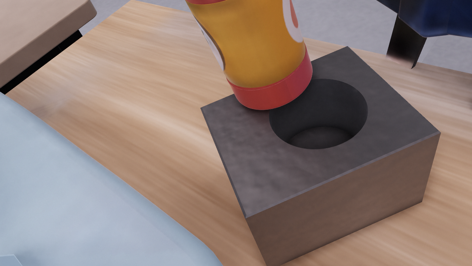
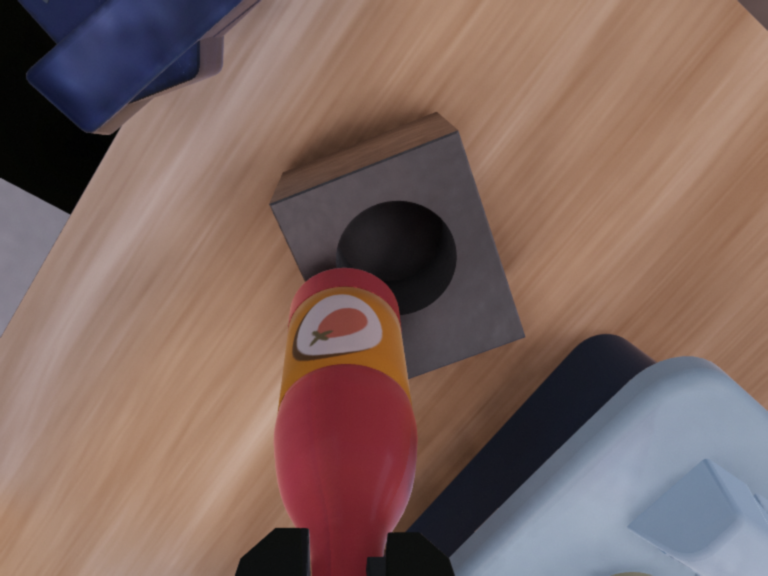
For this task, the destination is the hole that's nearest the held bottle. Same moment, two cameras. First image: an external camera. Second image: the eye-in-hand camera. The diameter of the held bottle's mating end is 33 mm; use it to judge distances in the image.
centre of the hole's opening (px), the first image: [316, 111]
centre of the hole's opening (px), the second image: [396, 260]
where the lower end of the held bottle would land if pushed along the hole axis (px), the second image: [344, 307]

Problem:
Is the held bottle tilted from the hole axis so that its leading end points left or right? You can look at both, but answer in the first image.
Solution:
right
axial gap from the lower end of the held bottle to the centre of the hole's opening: 4.0 mm

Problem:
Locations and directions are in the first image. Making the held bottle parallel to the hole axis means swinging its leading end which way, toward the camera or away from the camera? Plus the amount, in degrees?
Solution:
0 degrees
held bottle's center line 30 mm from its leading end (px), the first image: [247, 20]
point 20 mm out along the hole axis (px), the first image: [312, 70]
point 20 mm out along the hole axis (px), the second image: [402, 284]
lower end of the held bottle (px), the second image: [344, 313]

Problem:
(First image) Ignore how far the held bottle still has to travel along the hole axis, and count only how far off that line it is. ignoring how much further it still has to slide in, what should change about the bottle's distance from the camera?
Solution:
make it closer
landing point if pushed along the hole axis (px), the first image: [275, 89]
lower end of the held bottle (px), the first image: [273, 81]

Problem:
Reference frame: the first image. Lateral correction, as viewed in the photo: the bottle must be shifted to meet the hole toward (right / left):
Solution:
Right
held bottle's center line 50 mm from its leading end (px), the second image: [345, 426]

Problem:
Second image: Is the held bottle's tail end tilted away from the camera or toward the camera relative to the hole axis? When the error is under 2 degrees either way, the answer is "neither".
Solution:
away

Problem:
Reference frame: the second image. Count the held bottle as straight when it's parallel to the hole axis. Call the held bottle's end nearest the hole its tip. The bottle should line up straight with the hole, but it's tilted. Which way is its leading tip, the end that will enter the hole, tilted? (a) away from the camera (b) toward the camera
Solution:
b
